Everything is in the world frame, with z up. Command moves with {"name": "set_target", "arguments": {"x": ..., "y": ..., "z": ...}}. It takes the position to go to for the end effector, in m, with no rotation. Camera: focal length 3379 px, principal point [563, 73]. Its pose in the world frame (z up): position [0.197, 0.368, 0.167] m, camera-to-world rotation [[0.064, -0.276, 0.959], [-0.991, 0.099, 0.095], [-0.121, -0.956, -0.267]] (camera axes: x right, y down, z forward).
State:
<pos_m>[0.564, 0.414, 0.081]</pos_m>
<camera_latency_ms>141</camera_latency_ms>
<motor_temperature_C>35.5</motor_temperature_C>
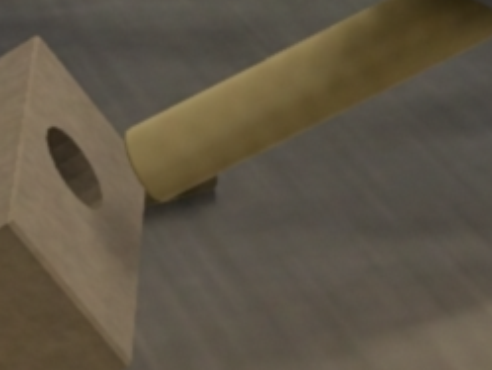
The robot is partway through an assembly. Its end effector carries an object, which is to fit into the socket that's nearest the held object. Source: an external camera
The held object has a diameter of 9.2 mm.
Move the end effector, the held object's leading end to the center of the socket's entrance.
{"name": "set_target", "arguments": {"x": 0.570, "y": 0.424, "z": 0.080}}

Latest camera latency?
141 ms

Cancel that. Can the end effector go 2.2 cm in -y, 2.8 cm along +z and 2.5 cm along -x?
{"name": "set_target", "arguments": {"x": 0.539, "y": 0.392, "z": 0.109}}
